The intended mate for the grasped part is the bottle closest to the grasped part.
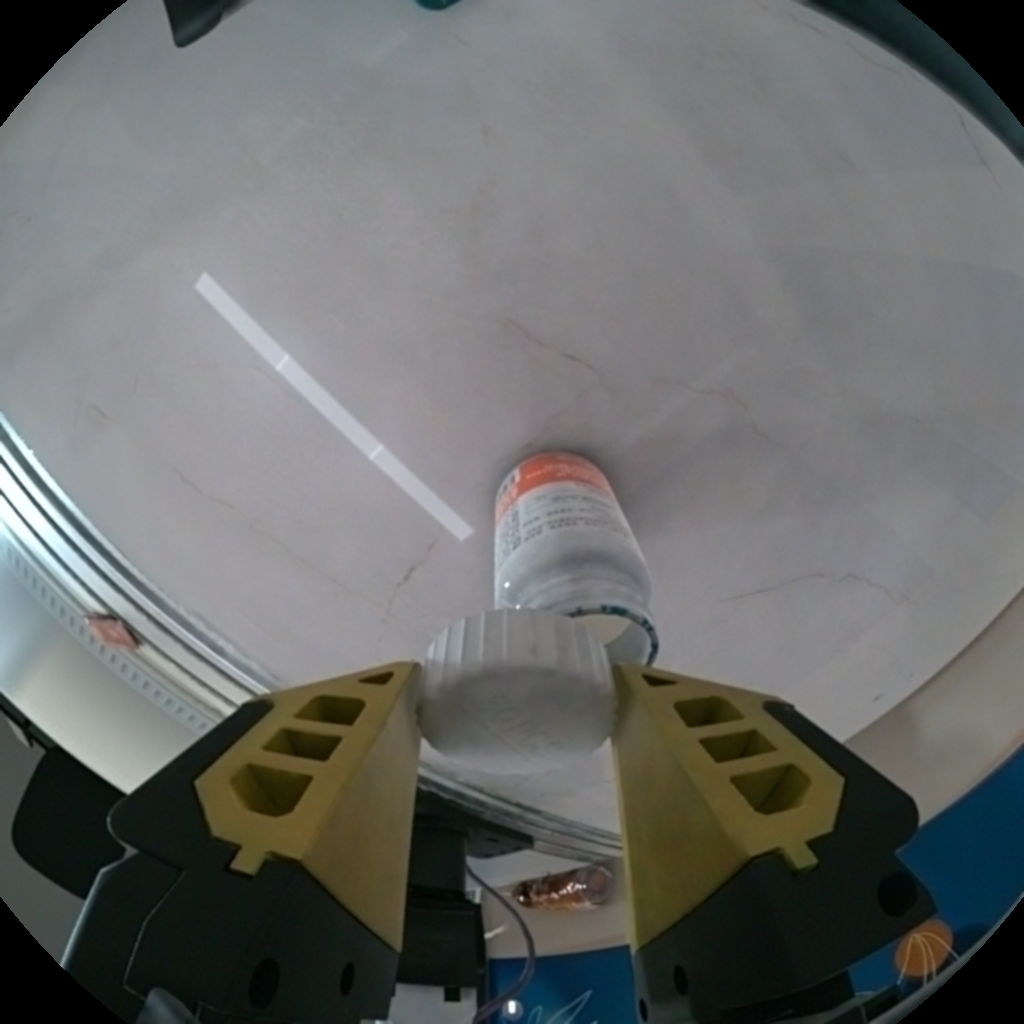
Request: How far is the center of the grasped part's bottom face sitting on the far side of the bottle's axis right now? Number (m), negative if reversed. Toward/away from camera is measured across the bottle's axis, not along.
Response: -0.0035
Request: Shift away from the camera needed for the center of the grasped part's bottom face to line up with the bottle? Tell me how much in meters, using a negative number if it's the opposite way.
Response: 0.0035
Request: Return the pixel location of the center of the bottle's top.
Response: (587, 662)
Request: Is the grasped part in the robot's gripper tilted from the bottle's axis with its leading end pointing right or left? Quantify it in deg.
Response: 0.6 degrees right
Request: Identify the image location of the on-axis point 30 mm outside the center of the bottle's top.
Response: (609, 774)
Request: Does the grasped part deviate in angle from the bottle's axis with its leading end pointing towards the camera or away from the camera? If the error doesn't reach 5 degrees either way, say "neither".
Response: neither
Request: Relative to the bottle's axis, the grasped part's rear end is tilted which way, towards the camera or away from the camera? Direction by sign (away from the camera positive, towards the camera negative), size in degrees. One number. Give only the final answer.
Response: -2.4
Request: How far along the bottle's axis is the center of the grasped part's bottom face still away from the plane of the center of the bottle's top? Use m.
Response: 0.0041 m
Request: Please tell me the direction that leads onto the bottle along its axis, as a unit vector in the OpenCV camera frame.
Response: [-0.03, -0.51, 0.86]
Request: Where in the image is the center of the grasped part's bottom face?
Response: (516, 675)
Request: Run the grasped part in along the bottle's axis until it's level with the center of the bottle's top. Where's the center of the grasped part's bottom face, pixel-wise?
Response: (515, 661)
